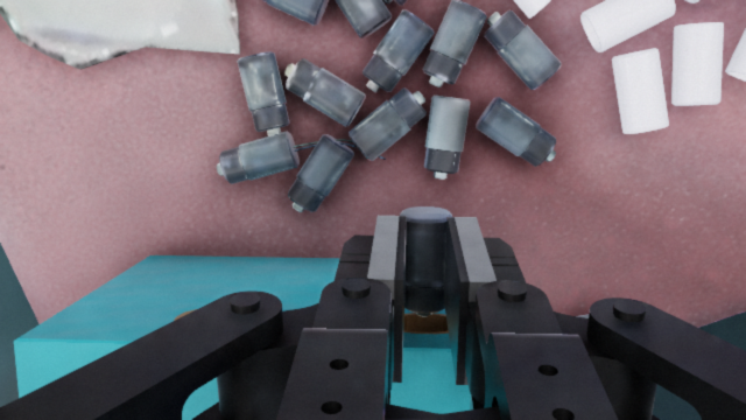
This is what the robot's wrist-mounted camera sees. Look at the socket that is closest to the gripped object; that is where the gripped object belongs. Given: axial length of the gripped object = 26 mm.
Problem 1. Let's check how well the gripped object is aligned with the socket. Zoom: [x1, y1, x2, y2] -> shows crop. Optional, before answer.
[340, 190, 530, 380]
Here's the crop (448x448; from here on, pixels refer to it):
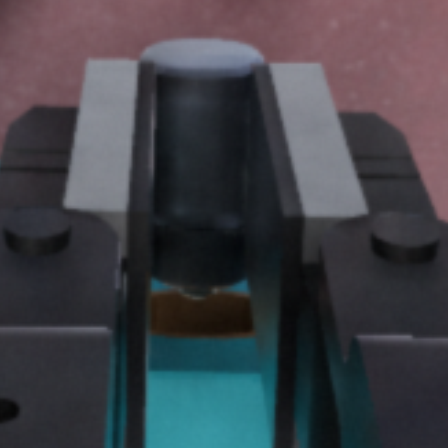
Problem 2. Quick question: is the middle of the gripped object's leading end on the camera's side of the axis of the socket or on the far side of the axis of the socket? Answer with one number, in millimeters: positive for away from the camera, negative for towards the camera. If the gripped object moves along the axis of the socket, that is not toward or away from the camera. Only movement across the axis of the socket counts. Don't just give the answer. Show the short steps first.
Leading end at (197, 291), socket at (200, 312)
Gap along the axis ≈ 2.5 mm
Pushed straight in, it lands at (197, 313)
Its miss has a component of 1.1 px towards the camera
Scale that way ≈ 3.22 px/mm
Offset = 1.1 / 3.22 = 0.3 mm
Answer: -0.3
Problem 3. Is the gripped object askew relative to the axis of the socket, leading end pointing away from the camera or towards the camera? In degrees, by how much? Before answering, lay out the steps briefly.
If it were straight, the gripped object would be seen about 71° from end-on
It's seen about 62° from end-on
Its tail end leans 71 - 62 = 9° towards the camera, so its leading end points away from the camera
Answer: Away, 9 degrees
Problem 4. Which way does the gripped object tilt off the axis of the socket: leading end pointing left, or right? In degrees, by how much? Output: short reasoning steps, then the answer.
Leading end at (197, 291)
20 mm back along its center line: (200, 113)
If it were straight, that would be at (200, 104)
The difference has a component of 0.6 px right
At about 9.85 px/mm, that's 0.6 / 9.85 = 0.1 mm
Its tail end leans asin(0.1 / 20) = 0° that way
Answer: 0 degrees
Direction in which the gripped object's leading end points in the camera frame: [0.01, 0.94, 0.33]
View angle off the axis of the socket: 70 degrees
